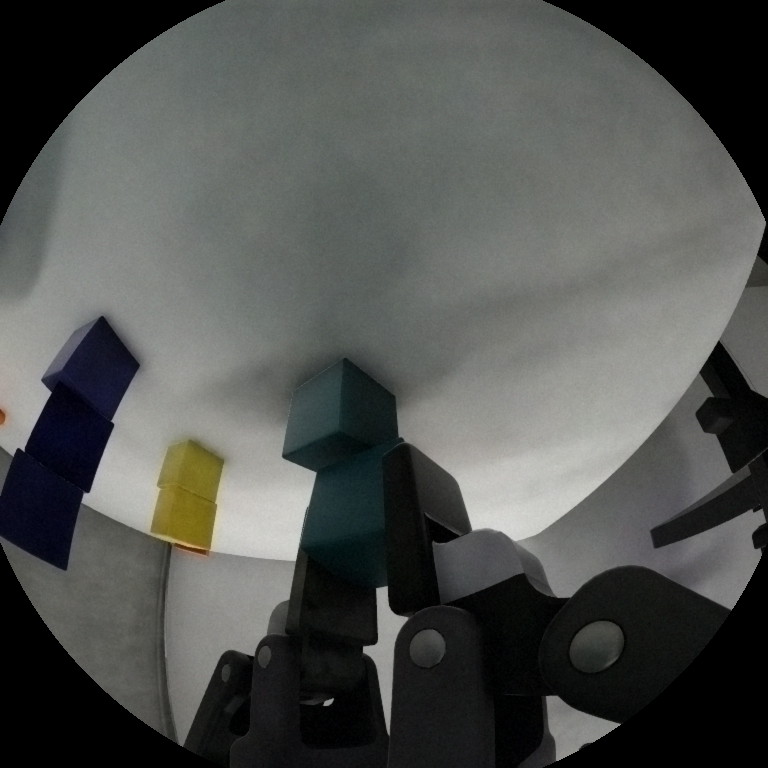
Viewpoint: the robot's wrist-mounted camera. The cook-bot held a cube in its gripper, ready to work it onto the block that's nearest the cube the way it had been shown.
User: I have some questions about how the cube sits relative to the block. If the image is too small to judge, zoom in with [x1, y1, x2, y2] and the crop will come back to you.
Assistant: [180, 340, 510, 670]
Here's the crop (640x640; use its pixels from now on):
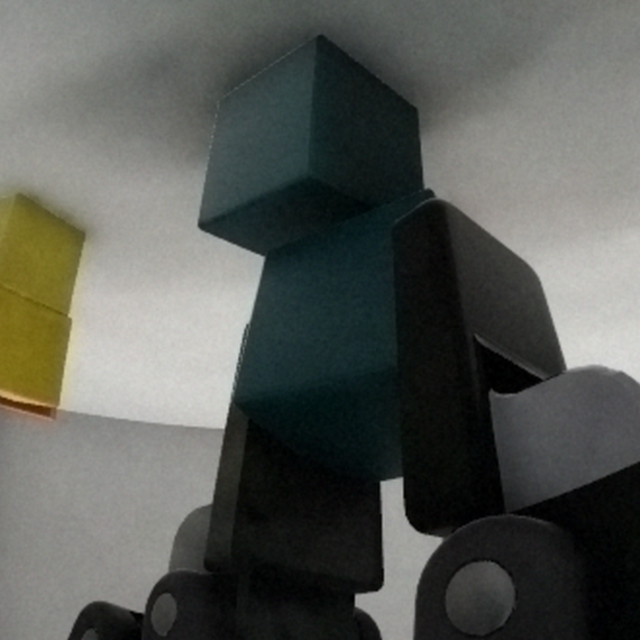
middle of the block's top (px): [311, 236]
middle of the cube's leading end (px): [388, 278]
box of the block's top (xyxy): [193, 174, 431, 278]
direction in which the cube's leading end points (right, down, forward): [-0.01, -0.45, 0.89]
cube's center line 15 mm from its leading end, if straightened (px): [392, 380]
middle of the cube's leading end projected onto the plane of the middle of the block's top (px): [386, 233]

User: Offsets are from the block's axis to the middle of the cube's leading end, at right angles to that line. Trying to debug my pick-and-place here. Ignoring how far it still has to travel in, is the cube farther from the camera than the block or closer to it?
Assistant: Closer

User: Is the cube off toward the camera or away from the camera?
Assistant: toward the camera

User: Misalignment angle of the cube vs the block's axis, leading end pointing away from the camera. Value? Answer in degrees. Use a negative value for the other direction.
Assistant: +23

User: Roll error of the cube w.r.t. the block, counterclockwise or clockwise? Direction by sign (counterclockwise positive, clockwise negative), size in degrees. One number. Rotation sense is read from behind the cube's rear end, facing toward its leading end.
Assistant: -11

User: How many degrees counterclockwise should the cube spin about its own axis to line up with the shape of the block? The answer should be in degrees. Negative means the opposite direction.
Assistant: +11

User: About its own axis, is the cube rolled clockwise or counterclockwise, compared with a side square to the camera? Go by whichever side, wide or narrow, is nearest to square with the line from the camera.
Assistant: counterclockwise

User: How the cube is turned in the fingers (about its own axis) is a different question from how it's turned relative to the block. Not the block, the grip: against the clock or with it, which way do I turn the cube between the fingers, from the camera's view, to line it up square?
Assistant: against

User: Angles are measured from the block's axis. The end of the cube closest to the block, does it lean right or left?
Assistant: It leans right.
